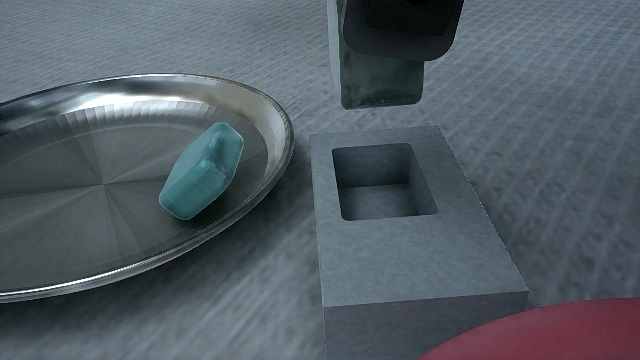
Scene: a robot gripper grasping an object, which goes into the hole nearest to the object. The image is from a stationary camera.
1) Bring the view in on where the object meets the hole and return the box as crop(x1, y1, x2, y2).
crop(230, 40, 460, 270)
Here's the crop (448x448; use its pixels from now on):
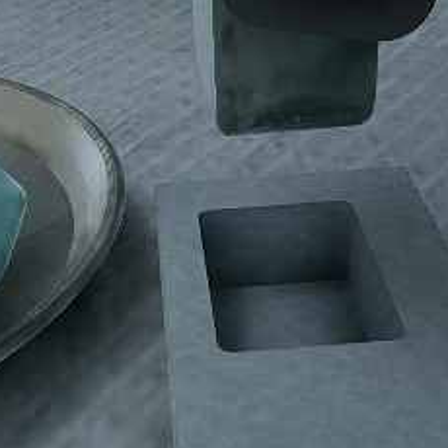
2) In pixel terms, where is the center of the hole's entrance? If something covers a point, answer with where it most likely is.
(291, 268)
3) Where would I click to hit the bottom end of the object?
(276, 91)
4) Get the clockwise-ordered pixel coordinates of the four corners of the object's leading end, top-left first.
(195, 58), (325, 47), (375, 131), (218, 145)
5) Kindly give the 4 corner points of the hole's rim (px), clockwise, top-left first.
(197, 210), (350, 199), (409, 338), (218, 353)
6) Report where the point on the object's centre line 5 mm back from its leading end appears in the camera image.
(276, 54)
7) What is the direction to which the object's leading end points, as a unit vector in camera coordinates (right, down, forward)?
[0.06, 0.84, 0.53]
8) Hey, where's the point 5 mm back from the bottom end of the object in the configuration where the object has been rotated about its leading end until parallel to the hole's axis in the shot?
(276, 54)
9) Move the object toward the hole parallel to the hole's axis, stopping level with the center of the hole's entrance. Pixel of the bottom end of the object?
(276, 266)
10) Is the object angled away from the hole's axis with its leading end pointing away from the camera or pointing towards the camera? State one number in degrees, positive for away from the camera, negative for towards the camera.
-1
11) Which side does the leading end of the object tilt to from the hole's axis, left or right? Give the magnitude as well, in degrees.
0°
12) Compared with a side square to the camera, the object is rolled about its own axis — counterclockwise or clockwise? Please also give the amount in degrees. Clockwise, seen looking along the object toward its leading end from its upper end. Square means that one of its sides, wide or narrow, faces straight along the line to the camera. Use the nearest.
9° counterclockwise
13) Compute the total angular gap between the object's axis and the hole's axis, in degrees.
1
